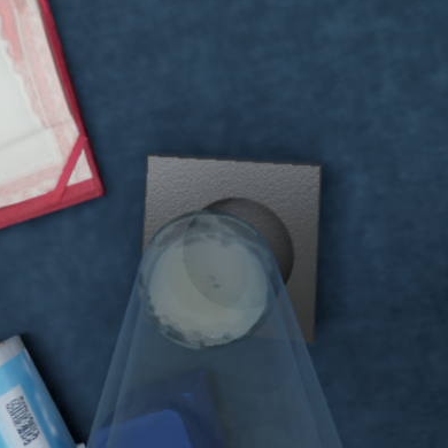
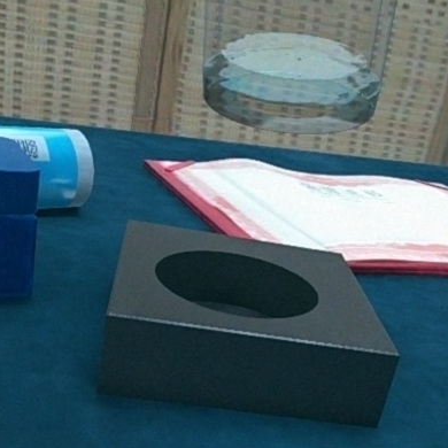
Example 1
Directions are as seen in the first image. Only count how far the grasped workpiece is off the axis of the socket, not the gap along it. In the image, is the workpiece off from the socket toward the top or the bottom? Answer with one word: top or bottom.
top

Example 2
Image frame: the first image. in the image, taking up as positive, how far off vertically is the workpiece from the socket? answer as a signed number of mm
+6.4 mm

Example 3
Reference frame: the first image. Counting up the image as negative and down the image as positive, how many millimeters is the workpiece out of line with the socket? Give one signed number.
-6.4 mm

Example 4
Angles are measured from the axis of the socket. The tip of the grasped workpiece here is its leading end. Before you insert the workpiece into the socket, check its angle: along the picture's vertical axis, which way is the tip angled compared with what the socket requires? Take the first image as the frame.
Up

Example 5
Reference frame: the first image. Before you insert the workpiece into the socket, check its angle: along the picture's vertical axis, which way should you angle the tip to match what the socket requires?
Down

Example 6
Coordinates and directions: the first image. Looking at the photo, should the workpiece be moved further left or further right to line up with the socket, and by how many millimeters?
Further right, 4.4 mm

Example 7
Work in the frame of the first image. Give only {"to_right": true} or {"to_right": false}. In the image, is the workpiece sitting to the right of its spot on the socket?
{"to_right": false}

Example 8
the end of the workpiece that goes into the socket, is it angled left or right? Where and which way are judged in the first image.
left

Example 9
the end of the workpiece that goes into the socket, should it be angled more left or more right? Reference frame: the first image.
right

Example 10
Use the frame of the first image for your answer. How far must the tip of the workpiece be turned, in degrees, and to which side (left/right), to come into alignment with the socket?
12 degrees, right
